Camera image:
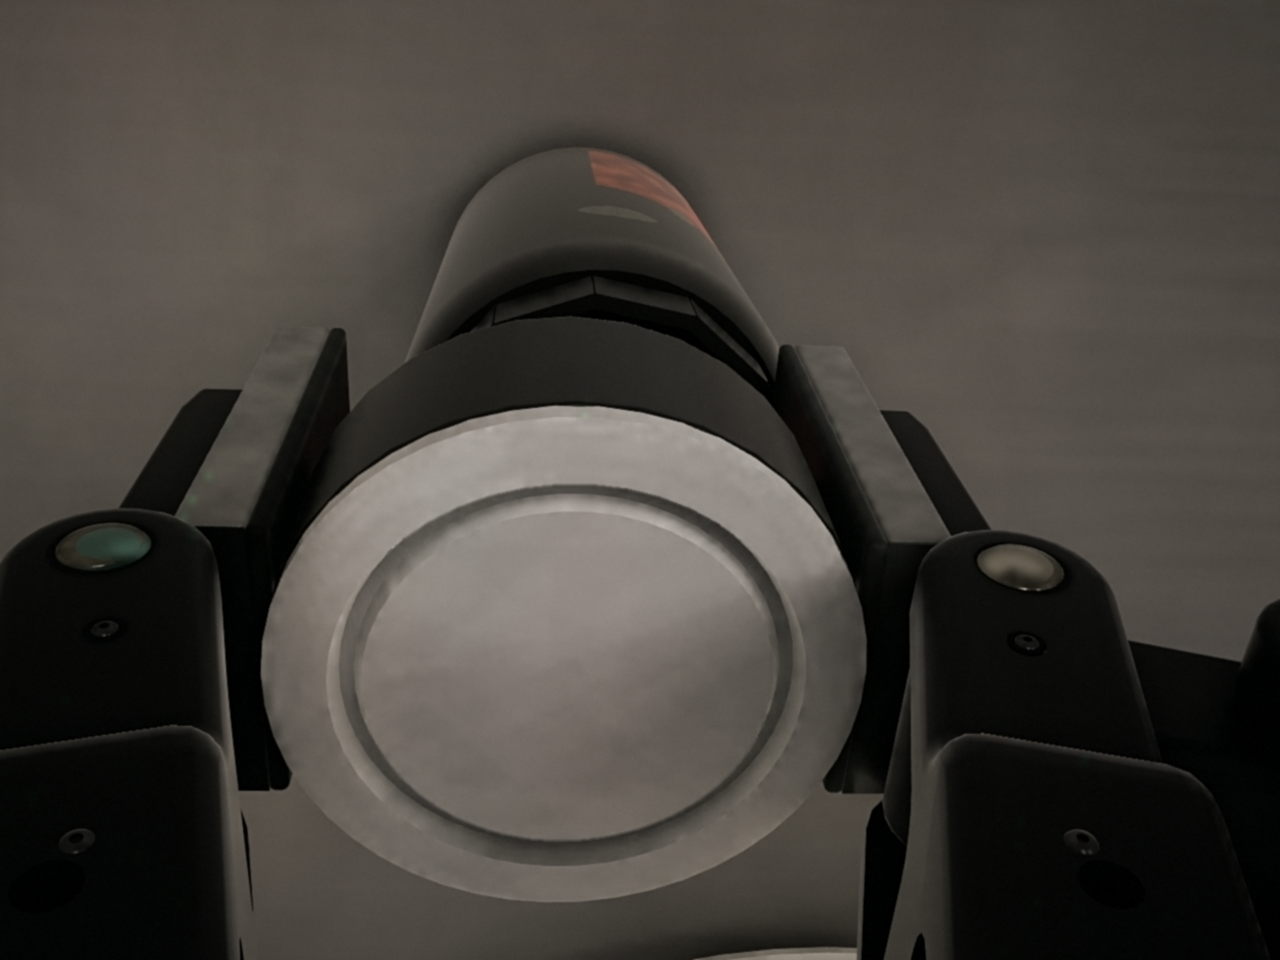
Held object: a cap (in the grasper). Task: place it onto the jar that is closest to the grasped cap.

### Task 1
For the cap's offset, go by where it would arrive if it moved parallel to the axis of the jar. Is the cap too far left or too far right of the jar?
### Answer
left
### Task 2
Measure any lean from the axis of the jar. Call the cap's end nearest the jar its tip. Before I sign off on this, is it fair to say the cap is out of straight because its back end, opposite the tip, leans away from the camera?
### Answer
Yes
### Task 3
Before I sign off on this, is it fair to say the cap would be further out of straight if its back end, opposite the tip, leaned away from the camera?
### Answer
Yes
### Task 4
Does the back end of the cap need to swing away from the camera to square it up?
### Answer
No
